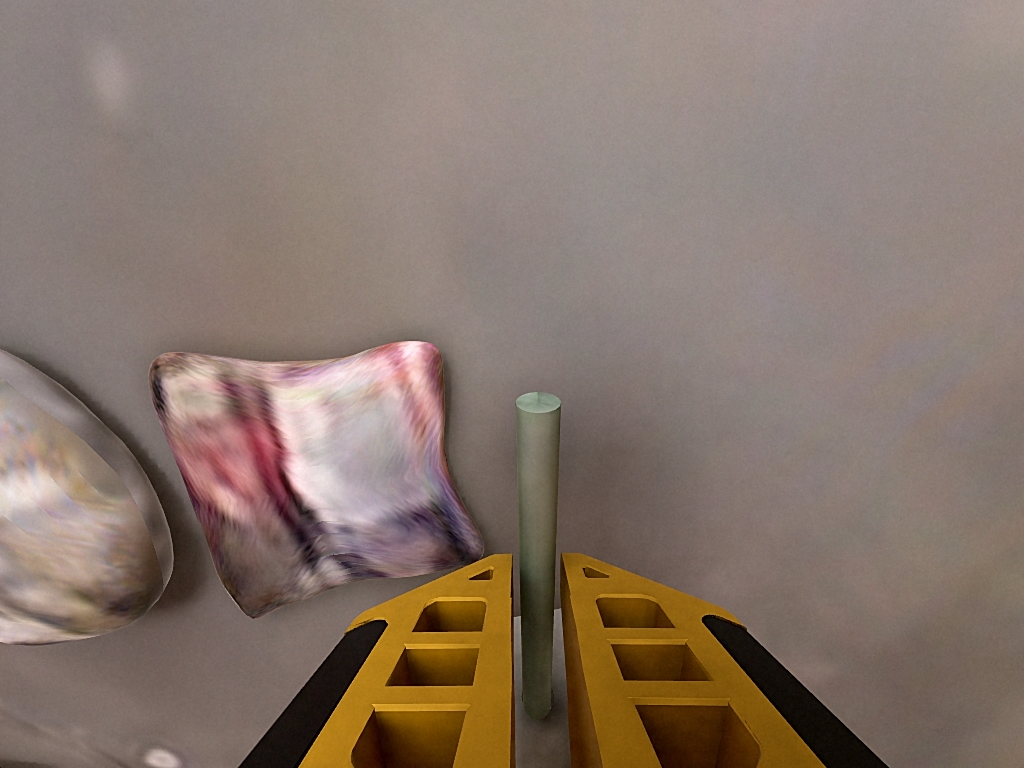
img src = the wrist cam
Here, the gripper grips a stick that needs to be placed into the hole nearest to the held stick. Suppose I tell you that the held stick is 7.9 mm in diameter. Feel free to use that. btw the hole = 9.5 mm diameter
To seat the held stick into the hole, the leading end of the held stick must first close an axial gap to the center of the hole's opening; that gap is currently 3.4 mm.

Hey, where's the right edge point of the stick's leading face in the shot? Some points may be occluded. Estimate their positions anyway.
(551, 703)

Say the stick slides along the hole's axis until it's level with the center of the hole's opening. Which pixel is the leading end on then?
(537, 710)

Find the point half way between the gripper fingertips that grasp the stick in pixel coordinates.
(536, 566)

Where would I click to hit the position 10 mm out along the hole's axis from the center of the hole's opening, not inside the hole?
(537, 672)

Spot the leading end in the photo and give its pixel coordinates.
(536, 702)

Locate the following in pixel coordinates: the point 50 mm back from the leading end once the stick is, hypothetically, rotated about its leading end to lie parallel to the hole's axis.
(534, 564)

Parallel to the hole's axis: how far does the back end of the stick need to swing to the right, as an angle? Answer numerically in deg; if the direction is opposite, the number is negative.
-1

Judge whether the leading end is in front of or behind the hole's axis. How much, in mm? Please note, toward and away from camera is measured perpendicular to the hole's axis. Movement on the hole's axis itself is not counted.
In front, 3.7 mm

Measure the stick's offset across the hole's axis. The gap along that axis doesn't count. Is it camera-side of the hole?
Yes.

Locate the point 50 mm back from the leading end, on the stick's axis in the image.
(537, 582)

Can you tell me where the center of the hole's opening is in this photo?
(537, 696)

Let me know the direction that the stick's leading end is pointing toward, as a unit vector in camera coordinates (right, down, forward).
[0.03, 0.91, 0.42]

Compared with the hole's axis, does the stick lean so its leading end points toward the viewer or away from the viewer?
Away

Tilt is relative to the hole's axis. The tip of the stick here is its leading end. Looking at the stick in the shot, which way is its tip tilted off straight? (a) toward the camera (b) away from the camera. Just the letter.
b

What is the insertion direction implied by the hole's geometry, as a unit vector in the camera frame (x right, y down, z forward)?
[0.03, 0.94, 0.33]

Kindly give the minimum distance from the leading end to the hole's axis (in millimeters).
3.7 mm
